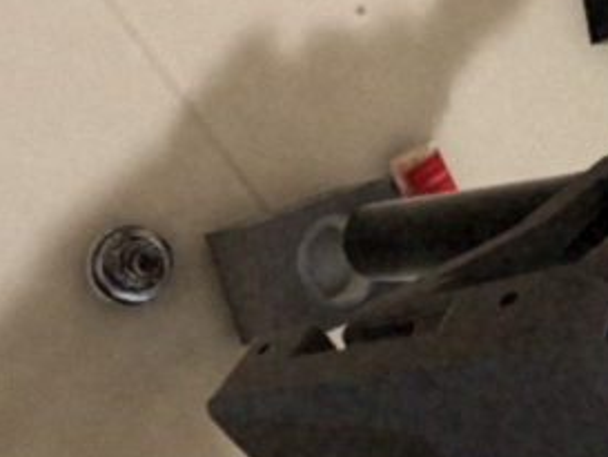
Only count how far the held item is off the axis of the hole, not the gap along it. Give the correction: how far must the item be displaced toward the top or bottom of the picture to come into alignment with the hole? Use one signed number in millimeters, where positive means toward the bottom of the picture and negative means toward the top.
+5.9 mm
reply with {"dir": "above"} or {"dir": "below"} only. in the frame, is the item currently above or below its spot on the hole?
{"dir": "above"}
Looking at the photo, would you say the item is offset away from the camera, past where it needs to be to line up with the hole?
Yes
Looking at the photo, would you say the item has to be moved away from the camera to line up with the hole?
No
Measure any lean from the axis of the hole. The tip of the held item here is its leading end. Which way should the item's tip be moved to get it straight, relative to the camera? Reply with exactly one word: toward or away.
away
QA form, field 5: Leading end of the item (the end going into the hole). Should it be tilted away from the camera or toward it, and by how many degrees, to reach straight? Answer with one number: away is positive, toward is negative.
3°
